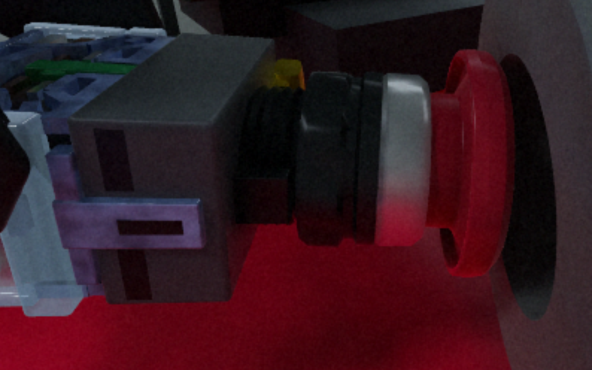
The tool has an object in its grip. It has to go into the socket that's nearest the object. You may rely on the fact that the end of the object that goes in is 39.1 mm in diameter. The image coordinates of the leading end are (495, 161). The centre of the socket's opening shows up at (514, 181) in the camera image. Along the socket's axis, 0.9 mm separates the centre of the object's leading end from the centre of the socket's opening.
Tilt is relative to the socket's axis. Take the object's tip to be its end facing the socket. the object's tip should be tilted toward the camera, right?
yes
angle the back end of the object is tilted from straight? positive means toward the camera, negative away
+3°
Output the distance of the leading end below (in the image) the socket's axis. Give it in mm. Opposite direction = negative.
-4
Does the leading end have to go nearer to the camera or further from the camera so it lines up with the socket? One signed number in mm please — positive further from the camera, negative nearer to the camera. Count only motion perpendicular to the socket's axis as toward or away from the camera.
-9
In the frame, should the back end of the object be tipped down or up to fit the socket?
down
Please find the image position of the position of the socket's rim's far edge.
(490, 181)
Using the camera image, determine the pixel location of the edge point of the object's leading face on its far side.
(476, 163)
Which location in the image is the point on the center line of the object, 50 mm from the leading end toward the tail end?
(195, 152)
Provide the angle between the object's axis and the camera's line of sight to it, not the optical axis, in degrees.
76 deg
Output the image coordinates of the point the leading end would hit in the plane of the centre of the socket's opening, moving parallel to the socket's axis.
(500, 160)
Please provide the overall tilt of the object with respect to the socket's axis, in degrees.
6 deg
